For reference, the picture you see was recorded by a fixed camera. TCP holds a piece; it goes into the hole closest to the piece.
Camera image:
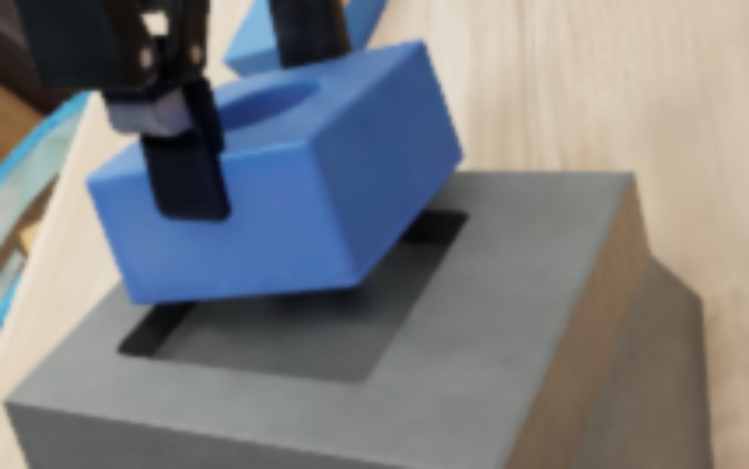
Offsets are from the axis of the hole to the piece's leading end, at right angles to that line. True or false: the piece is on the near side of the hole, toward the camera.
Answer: False
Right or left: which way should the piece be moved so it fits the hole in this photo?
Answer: left
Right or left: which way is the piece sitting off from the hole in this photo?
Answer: right
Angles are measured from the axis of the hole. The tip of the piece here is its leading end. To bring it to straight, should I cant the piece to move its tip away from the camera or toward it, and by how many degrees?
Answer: Tip away from the camera, 9°
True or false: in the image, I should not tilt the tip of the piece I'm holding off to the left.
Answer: False
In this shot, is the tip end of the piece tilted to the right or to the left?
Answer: It's tilted to the right.
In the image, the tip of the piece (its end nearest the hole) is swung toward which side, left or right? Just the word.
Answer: right
